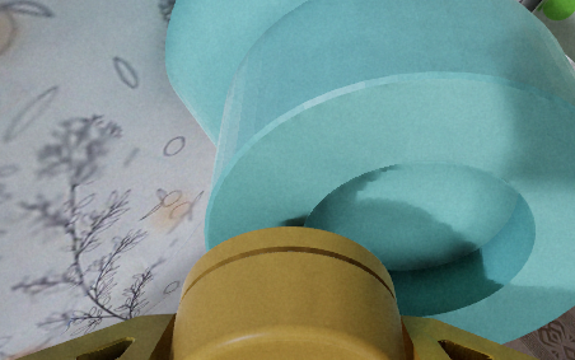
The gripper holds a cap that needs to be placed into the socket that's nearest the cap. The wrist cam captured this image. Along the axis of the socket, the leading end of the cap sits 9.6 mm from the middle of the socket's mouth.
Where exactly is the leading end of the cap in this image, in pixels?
[288, 302]

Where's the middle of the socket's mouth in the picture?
[416, 247]

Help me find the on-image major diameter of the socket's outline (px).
238 px

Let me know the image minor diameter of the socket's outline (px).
154 px

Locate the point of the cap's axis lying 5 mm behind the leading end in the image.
[288, 332]

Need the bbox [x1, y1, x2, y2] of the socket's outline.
[299, 161, 535, 317]

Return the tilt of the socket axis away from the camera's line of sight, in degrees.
51°

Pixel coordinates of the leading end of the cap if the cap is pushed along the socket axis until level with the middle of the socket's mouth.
[290, 248]

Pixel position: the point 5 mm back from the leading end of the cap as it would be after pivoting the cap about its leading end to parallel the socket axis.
[287, 334]

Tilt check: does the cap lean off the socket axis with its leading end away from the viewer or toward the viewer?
away

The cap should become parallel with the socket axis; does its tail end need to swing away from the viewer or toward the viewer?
away

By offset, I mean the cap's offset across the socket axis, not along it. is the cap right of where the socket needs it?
no

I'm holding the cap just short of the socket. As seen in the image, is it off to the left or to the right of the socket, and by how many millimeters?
To the left, 19 mm

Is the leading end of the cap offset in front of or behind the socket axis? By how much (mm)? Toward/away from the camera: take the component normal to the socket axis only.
in front, 2 mm

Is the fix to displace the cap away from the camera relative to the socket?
Yes
